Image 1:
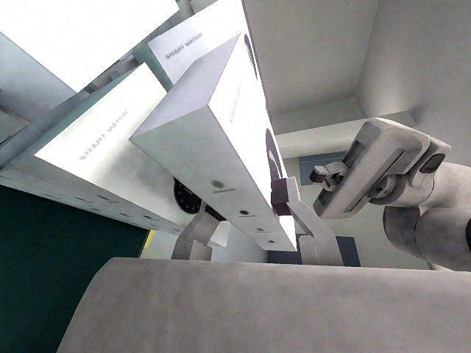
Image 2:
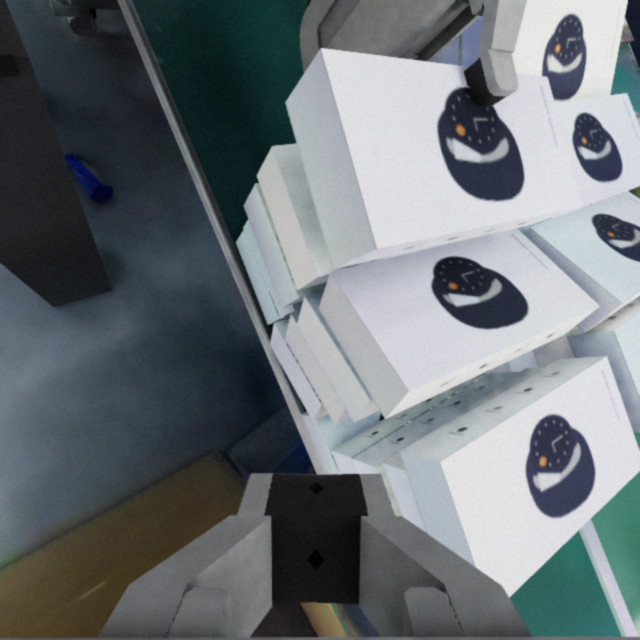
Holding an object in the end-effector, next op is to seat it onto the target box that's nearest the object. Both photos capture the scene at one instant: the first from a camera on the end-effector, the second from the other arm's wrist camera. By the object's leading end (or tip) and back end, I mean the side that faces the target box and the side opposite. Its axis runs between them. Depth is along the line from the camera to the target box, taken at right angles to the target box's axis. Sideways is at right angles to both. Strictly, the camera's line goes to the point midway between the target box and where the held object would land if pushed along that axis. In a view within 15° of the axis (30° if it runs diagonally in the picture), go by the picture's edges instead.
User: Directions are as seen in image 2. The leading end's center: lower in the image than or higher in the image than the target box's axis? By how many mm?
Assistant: 2.4 mm lower
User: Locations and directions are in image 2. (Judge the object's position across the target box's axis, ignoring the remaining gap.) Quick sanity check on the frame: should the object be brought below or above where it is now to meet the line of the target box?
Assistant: Above
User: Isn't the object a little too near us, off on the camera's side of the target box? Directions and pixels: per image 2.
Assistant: Yes
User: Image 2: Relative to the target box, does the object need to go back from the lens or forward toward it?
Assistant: Back from the lens, 11.8 mm.
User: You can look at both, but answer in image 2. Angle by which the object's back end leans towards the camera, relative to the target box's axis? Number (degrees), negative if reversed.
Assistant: -2
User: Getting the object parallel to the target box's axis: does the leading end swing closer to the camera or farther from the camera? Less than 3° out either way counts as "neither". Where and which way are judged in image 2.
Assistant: neither
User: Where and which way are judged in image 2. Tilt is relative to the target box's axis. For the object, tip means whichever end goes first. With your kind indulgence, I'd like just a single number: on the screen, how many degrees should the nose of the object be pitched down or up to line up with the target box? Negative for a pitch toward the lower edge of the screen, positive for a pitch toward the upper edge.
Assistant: -4°
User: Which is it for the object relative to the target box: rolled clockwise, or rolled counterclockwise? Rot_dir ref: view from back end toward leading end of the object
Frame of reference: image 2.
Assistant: clockwise
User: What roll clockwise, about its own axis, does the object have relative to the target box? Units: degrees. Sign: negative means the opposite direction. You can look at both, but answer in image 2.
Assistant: 2
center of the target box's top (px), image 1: [197, 181]
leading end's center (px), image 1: [238, 179]
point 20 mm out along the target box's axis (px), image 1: [216, 179]
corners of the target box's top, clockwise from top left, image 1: [31, 155], [144, 61], [237, 188], [226, 248]
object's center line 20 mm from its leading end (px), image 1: [260, 175]
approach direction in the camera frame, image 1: [-0.91, 0.08, 0.40]
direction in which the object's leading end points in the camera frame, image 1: [-0.90, 0.16, 0.41]
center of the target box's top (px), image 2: [402, 190]
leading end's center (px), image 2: [429, 175]
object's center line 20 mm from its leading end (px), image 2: [457, 158]
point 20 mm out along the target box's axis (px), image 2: [422, 176]
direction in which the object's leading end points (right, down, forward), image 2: [-0.48, 0.12, 0.87]
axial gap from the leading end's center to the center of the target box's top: 34.6 mm
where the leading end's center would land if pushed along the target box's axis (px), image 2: [393, 202]
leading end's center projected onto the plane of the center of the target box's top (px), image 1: [205, 181]
